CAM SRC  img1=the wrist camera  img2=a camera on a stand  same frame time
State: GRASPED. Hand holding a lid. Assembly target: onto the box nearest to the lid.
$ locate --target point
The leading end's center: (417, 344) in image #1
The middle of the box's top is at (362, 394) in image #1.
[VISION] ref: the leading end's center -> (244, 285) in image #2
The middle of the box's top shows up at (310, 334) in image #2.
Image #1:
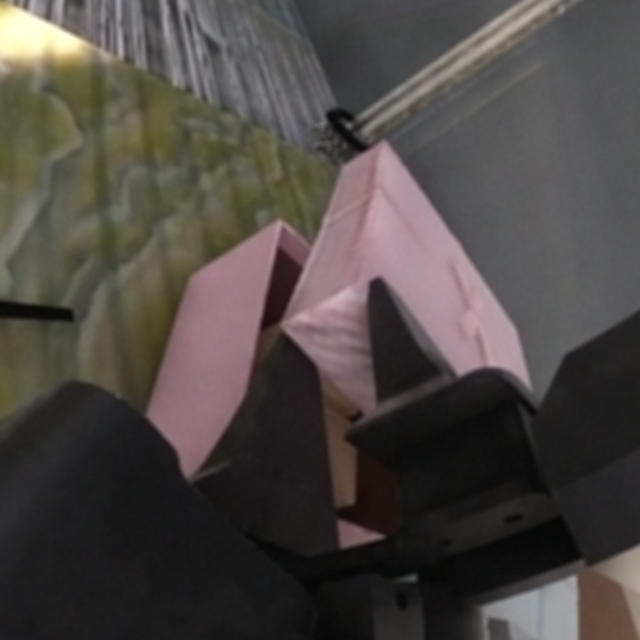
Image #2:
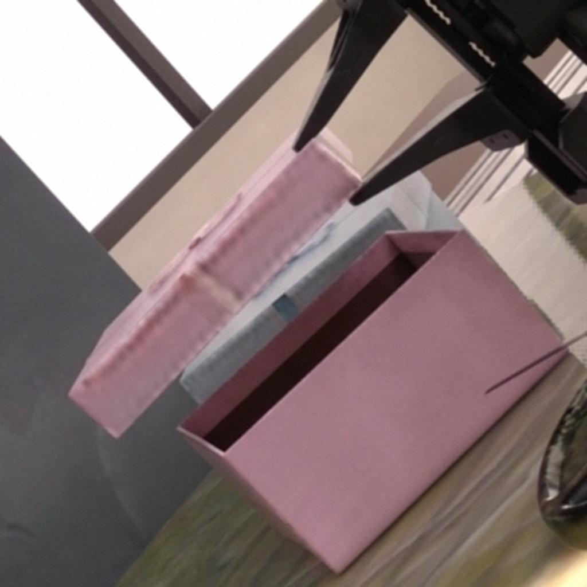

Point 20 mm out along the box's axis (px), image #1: (394, 380)
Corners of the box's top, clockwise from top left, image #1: (279, 216), (430, 350), (446, 562), (226, 471)
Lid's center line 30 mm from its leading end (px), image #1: (472, 315)
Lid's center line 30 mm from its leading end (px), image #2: (197, 240)
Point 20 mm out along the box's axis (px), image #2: (281, 303)
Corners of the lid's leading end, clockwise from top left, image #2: (356, 150), (363, 184), (116, 440), (144, 370)
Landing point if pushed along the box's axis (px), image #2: (301, 347)
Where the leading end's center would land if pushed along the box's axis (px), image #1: (352, 374)
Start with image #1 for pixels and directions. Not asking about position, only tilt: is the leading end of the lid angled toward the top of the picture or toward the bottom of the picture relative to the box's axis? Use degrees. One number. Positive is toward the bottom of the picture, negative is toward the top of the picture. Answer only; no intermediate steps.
1
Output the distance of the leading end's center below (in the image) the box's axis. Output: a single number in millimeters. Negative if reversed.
-11.8
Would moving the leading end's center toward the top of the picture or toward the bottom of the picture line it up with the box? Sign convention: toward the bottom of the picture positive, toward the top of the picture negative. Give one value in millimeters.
11.8
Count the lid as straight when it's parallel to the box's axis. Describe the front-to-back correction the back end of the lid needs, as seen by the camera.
Leaning toward the camera
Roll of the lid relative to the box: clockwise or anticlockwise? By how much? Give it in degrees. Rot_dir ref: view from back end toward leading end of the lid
Clockwise, 14°
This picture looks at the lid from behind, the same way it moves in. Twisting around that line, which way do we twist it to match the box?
Counterclockwise.
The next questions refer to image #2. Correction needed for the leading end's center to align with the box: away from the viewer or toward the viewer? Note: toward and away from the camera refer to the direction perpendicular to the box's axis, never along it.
Away
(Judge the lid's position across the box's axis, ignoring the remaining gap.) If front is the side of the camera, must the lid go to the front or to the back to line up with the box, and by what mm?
To the back, 9.4 mm.
